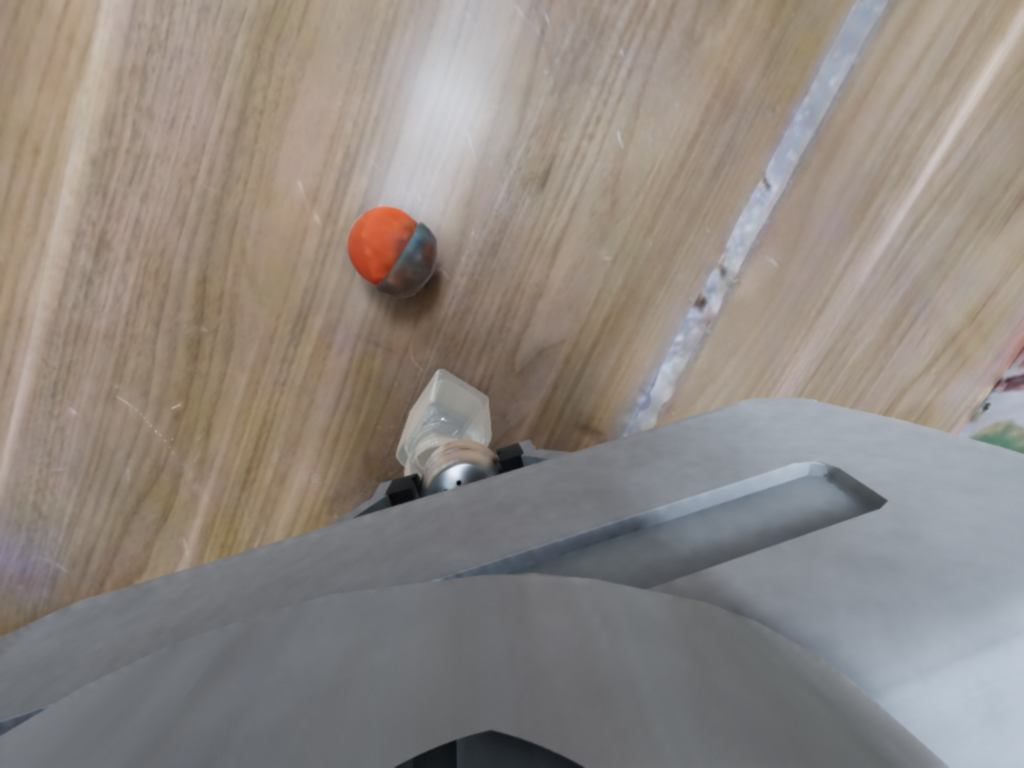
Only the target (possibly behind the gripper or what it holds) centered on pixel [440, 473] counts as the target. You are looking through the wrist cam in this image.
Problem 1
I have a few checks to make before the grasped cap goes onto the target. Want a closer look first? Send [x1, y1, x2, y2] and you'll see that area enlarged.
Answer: [360, 390, 570, 600]
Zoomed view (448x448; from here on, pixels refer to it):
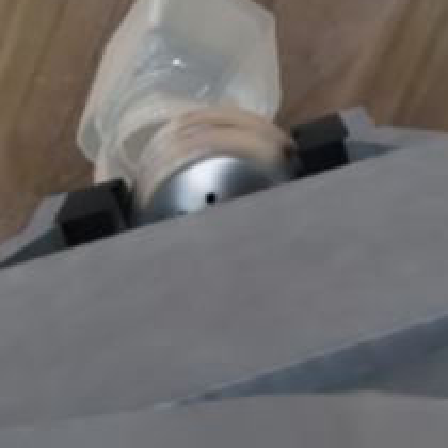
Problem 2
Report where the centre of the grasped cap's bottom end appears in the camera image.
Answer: [219, 187]
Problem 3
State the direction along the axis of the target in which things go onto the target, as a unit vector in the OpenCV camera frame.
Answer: [-0.13, -0.25, 0.96]
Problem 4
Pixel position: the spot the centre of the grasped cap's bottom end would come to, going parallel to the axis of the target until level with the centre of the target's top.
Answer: [219, 175]
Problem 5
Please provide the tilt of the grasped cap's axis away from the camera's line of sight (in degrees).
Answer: 21.6 degrees
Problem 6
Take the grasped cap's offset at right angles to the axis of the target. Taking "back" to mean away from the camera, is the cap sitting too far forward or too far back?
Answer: too far forward
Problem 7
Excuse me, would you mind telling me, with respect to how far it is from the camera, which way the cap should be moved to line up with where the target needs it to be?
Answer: Farther from the camera
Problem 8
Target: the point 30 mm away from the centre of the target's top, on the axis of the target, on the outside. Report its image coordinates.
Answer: [160, 268]
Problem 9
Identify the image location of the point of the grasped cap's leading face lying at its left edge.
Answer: [133, 185]
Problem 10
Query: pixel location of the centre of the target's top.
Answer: [172, 178]
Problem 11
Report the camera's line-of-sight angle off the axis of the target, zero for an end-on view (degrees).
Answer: 28.3 degrees
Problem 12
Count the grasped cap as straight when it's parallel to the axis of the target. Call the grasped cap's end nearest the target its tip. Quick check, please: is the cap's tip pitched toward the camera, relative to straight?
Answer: No
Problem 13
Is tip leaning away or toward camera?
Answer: away
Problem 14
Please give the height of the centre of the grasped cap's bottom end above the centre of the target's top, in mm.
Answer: 5.0 mm
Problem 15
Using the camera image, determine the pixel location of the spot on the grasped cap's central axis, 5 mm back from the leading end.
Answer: [219, 197]
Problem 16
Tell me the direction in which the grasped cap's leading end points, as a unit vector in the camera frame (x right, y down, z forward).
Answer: [-0.14, -0.12, 0.98]
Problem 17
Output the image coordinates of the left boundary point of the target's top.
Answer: [93, 175]
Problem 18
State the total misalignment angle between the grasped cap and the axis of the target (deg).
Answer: 7.3 degrees
